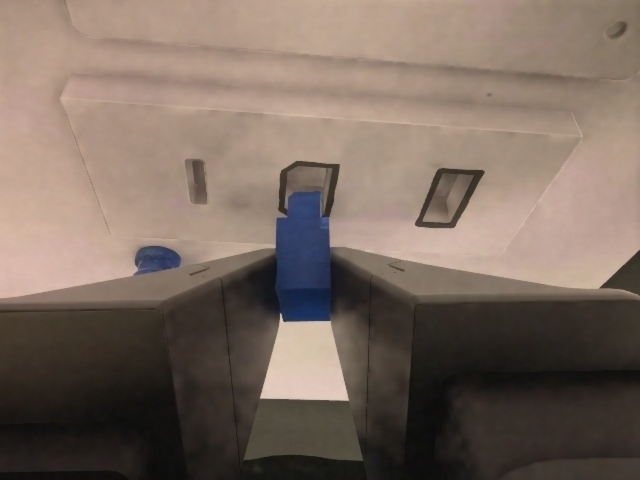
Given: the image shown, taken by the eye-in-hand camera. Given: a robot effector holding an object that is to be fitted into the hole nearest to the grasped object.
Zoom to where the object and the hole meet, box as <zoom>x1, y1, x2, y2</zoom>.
<zoom>190, 110, 410, 330</zoom>
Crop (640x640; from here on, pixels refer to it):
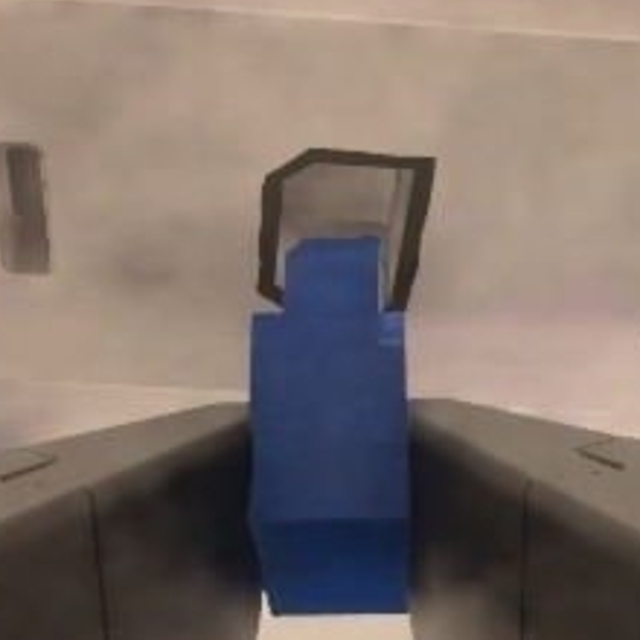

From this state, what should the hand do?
Swing the object's tail end 6.9° to the near side, pivoting on its leading end. Roll it 7.5° clockwise, as seen from its tail end. Move the object 1.7 mm to the near side. Then slide it straight in.

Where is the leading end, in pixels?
[336, 290]

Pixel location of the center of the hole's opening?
[340, 241]

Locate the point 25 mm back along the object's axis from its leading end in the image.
[333, 556]

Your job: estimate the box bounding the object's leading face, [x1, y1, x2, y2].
[285, 236, 383, 338]

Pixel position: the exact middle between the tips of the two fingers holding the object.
[348, 442]

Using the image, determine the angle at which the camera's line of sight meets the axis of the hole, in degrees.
49.5°

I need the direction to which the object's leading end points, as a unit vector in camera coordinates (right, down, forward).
[0.00, -0.88, 0.48]

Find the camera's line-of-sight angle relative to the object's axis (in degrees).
58.2°

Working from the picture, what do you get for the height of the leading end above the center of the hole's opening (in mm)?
4.1 mm

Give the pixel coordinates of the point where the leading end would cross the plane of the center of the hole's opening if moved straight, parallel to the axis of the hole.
[336, 254]

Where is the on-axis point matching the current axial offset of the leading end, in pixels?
[340, 278]

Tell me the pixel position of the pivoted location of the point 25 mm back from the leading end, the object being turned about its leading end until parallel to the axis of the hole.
[334, 539]
